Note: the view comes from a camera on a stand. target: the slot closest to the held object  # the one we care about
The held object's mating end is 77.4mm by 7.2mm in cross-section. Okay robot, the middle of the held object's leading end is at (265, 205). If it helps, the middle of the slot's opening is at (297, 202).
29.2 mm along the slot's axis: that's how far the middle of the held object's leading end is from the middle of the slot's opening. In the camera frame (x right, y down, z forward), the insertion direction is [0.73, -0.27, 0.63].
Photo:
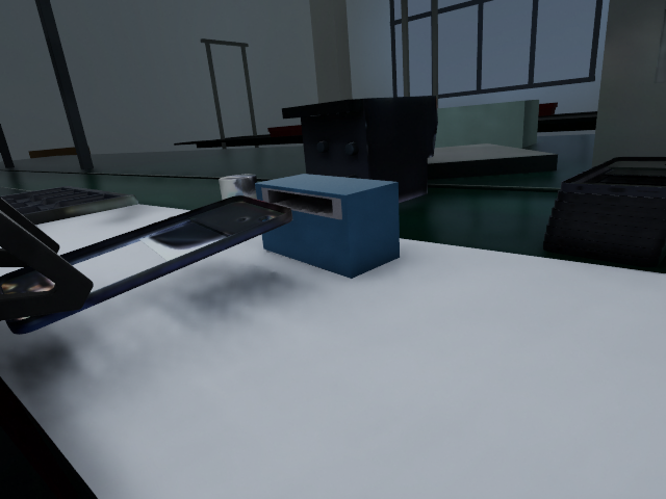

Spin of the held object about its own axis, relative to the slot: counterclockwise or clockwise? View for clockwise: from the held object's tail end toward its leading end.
clockwise

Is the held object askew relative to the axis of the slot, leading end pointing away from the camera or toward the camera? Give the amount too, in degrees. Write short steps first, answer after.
If it were straight, the held object would be seen about 59° from end-on
It's seen about 61° from end-on
Its tail end leans 61 - 59 = 2° away from the camera, so its leading end points toward the camera
Answer: toward, 2°

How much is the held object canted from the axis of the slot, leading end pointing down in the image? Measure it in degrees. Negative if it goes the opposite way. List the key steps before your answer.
Leading end at (265, 205)
50 mm back along its center line: (205, 227)
If it were straight, that would be at (203, 220)
The difference has a component of 8.0 px down in the image
At about 1.49 px/mm, that's 8.0 / 1.49 = 5.4 mm
Its tail end leans asin(5.4 / 50) = 6° that way, so its leading end points up in the image
Answer: -6
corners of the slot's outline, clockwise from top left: (267, 189), (331, 199), (333, 216), (269, 204)
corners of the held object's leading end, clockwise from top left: (241, 194), (292, 208), (294, 217), (243, 202)
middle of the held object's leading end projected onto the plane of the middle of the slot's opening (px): (296, 198)
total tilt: 6°
